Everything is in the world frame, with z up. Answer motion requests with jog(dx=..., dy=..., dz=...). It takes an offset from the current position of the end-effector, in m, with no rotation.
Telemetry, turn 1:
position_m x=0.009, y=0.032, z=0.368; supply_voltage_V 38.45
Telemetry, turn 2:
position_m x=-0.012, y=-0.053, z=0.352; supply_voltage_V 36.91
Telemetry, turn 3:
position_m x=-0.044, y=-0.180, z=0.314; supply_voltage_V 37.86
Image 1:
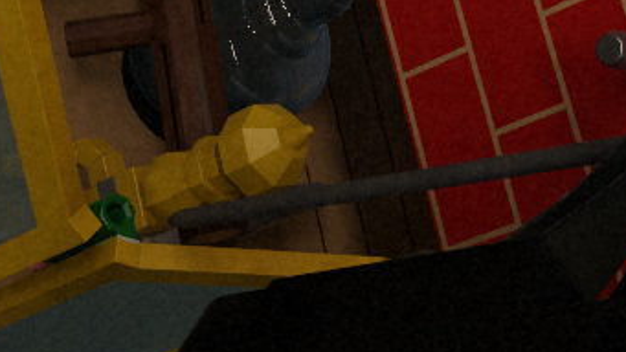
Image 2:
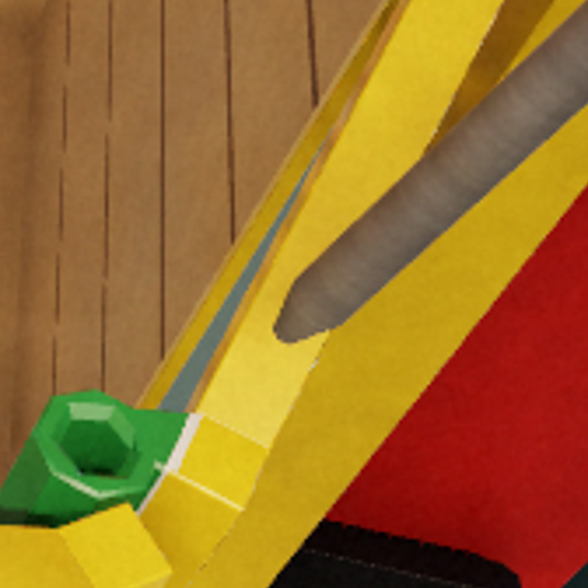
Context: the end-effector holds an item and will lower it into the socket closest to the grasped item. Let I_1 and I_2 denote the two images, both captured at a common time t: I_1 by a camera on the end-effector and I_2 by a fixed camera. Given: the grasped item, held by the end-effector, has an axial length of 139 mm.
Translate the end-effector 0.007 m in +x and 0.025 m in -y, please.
jog(dx=0.007, dy=-0.025, dz=0.000)
